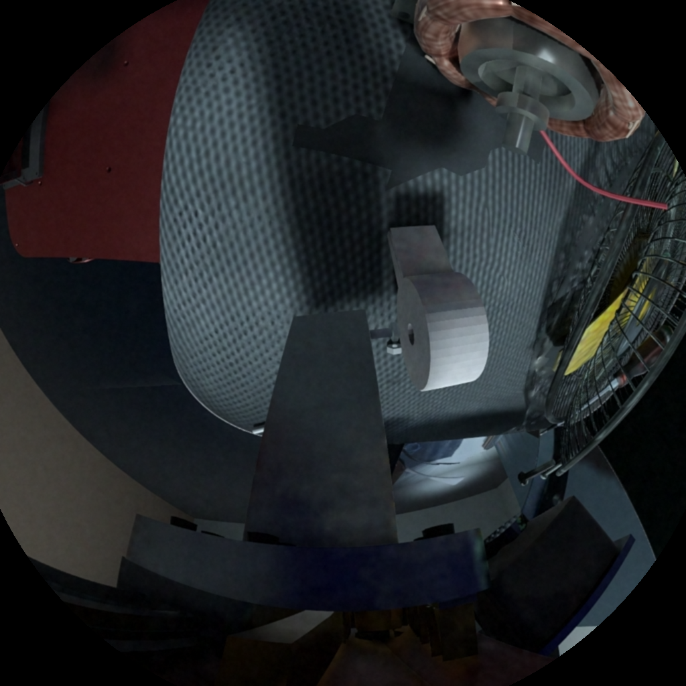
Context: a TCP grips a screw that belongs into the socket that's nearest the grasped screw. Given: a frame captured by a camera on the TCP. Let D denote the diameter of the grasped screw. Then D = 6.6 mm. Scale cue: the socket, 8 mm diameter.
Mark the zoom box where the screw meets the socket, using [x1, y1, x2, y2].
[340, 270, 440, 370]
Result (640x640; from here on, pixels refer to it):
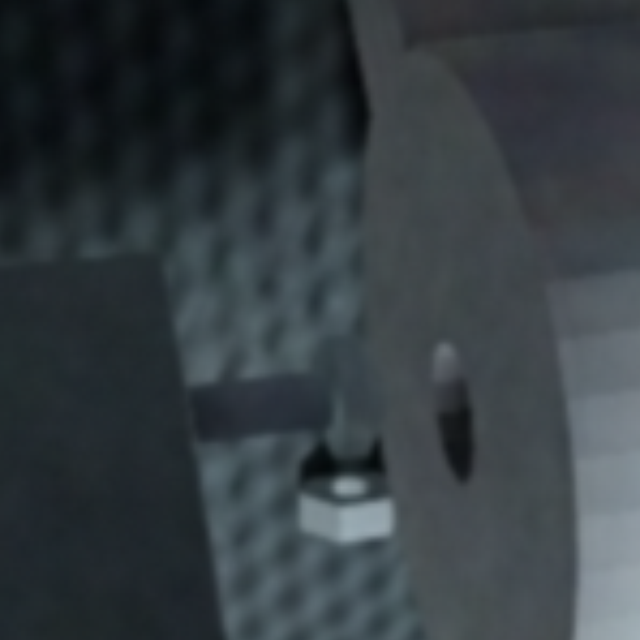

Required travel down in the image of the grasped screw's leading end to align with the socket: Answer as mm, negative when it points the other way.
1.7

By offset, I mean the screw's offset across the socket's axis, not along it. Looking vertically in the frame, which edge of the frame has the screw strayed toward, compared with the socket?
The top edge

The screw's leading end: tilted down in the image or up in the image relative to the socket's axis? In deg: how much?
1° down

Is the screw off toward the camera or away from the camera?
toward the camera

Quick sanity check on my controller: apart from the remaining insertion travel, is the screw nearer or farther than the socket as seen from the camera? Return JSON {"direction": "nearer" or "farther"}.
{"direction": "nearer"}
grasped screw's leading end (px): [378, 392]
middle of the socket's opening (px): [453, 413]
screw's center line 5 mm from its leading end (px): [286, 403]
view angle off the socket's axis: 75°
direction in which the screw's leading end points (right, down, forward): [0.99, -0.12, -0.01]
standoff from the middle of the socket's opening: 4.7 mm
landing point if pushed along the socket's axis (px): [462, 379]
